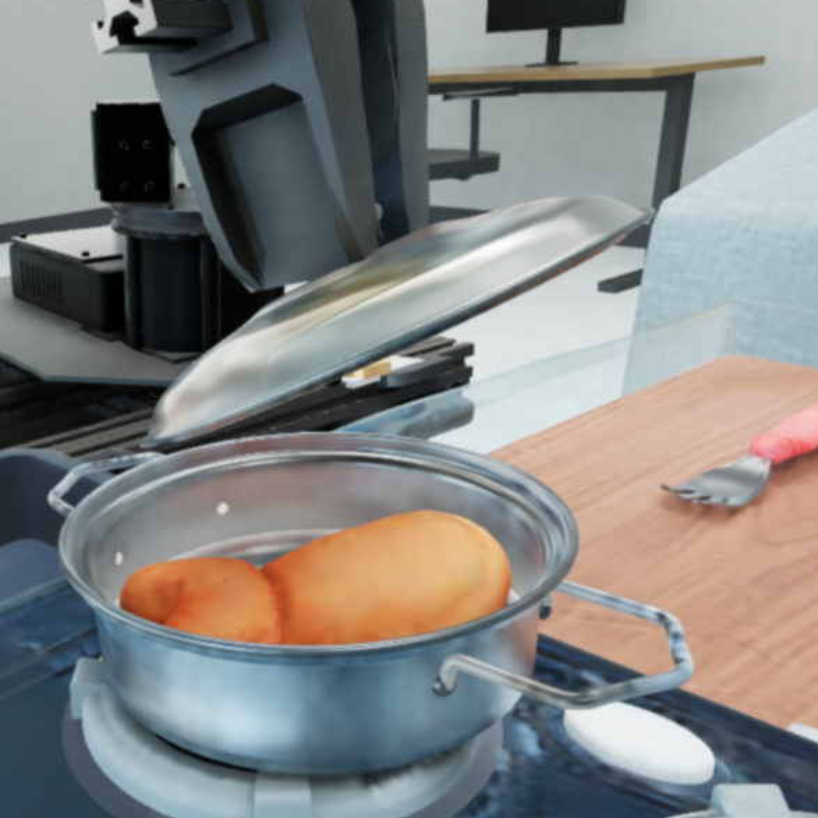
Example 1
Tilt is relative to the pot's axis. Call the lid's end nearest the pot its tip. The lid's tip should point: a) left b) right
a
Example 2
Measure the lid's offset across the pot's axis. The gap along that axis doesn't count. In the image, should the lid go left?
Yes
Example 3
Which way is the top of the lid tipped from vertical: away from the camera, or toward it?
away
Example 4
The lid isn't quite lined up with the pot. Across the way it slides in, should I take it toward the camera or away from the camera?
away
